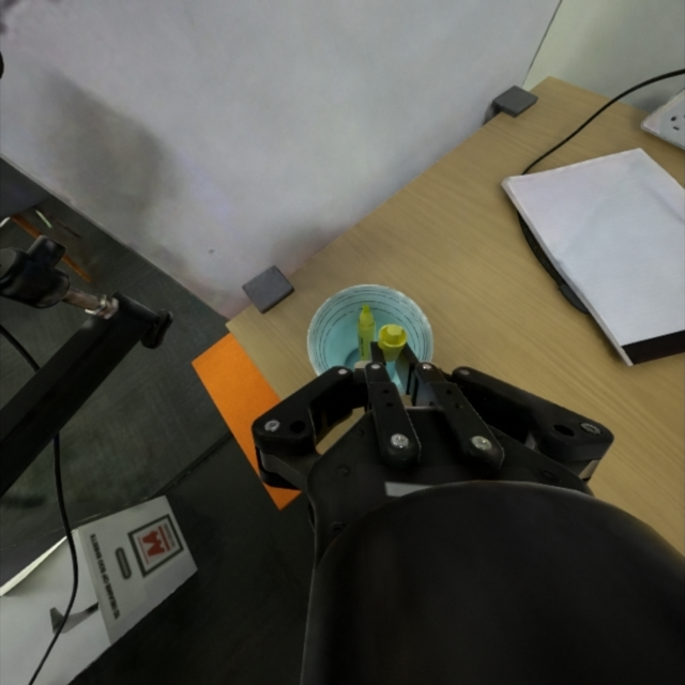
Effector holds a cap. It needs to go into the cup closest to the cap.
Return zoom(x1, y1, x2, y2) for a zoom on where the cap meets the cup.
zoom(250, 200, 550, 500)
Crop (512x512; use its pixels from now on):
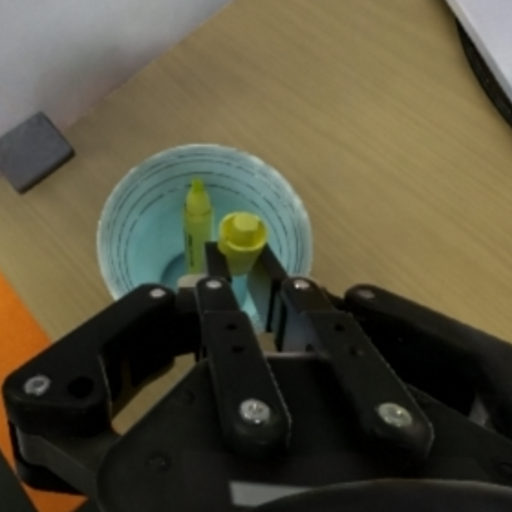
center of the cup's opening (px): [201, 236]
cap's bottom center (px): [234, 261]
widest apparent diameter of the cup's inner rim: 204 px
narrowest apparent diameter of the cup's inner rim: 190 px
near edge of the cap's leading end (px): [233, 276]
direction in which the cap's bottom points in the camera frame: [0.01, 0.56, 0.83]
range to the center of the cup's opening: 17.8 cm
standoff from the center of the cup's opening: 0.33 cm
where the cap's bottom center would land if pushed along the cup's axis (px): [234, 263]
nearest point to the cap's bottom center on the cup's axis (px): [201, 233]
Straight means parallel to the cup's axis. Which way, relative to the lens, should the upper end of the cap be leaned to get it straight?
Toward the lens
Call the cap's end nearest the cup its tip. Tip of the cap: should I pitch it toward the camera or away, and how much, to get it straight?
Away, 16°
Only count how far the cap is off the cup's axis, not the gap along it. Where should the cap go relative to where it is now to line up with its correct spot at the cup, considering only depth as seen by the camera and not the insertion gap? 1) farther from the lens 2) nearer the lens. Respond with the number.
1
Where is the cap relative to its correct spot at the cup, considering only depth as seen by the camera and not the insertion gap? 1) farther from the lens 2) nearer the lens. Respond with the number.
2
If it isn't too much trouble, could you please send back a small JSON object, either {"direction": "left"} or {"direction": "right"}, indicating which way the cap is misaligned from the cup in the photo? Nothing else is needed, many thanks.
{"direction": "right"}
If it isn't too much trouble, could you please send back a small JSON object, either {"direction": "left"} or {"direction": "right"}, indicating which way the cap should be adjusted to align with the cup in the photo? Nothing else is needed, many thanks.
{"direction": "left"}
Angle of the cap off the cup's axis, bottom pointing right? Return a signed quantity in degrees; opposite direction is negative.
-2
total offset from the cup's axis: 1.91 cm
